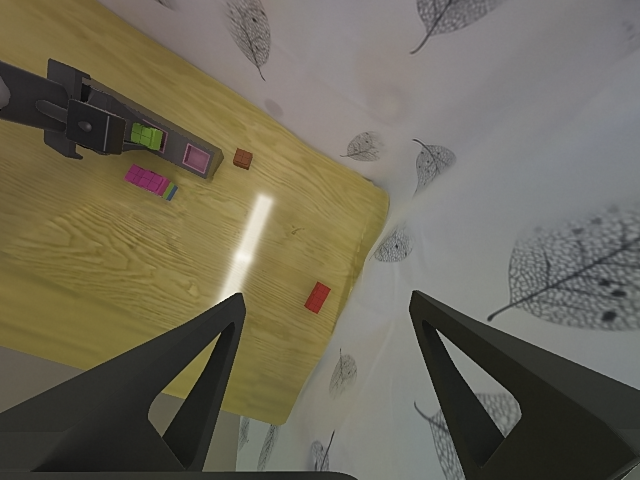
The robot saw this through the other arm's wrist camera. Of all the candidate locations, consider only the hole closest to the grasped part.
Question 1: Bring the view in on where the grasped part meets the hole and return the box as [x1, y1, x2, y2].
[110, 80, 210, 180]
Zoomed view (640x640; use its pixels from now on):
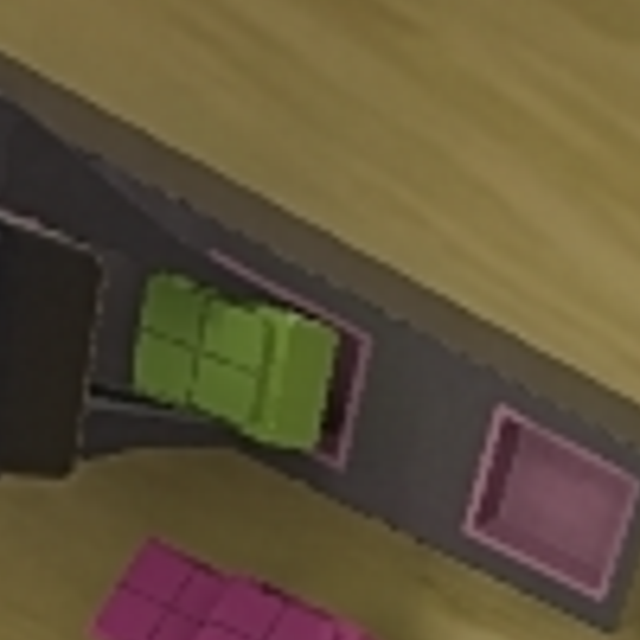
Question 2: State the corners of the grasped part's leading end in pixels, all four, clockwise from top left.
[207, 277], [338, 331], [314, 451], [186, 400]
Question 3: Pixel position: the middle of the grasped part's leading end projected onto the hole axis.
[262, 367]
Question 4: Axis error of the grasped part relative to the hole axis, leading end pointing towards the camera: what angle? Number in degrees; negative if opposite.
-5
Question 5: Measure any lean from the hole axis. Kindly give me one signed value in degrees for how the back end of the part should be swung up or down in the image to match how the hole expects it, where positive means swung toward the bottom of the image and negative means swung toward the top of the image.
+14°
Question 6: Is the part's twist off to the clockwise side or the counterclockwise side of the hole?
counterclockwise
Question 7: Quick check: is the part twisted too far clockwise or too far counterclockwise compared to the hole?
counterclockwise
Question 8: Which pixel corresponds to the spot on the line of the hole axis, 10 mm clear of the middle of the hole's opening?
[255, 369]
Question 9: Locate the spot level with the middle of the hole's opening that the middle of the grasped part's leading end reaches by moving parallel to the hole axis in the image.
[278, 362]
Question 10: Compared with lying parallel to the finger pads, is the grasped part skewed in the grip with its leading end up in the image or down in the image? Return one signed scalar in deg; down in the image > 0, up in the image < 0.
0
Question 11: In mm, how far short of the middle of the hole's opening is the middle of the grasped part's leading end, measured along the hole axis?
Can't tell exactly at this size: probably 0 to 42 mm. A closer look would settle it.
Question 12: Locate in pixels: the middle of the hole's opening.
[278, 364]
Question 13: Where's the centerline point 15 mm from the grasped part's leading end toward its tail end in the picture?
[223, 356]
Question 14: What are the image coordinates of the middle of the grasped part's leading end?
[262, 365]
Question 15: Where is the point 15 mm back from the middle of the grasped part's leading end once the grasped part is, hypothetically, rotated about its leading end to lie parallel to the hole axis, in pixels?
[225, 372]
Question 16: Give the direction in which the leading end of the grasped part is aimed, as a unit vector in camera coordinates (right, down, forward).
[-0.10, -0.30, 0.95]
